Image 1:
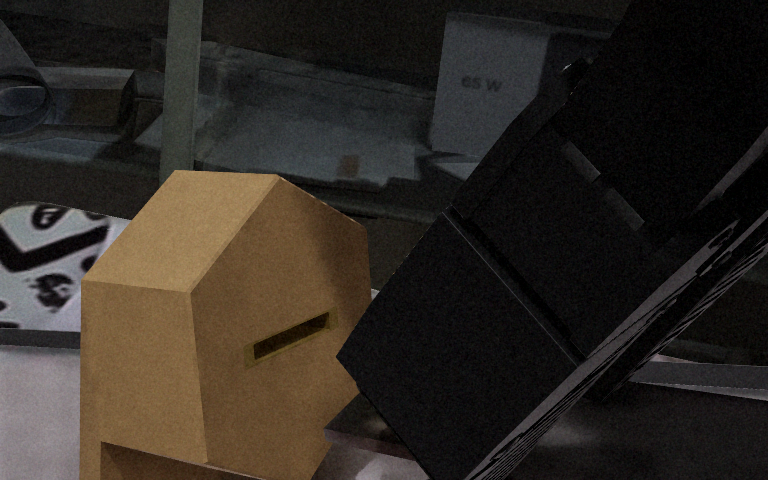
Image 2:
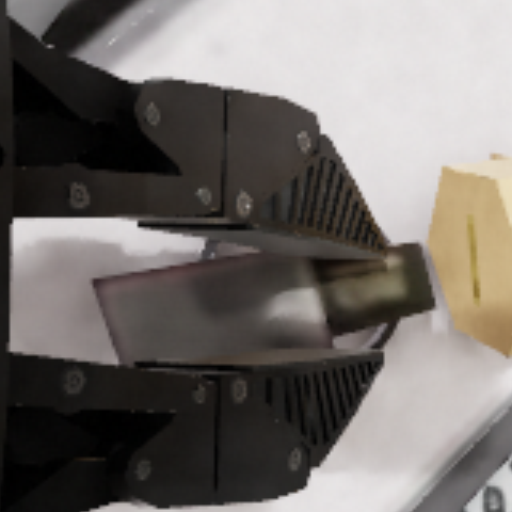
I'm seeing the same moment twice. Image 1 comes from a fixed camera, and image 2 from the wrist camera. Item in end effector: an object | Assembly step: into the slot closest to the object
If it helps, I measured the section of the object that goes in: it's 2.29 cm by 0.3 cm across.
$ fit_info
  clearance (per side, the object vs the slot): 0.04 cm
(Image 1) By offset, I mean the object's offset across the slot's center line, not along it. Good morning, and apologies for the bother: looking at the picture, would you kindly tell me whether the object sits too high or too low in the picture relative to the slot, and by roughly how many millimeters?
Too low, by 11 mm
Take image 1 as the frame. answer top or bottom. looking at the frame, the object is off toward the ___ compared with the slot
bottom
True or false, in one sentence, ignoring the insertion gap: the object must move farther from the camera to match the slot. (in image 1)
False, it must not move farther from the camera.
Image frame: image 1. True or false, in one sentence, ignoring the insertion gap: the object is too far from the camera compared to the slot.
True, it is too far from the camera.
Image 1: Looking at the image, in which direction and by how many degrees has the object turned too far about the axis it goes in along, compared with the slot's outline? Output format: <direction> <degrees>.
counterclockwise 11
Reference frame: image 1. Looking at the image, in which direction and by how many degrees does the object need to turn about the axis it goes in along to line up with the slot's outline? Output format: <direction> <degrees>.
clockwise 11
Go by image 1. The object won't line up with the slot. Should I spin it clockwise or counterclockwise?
Spin it 11° clockwise.
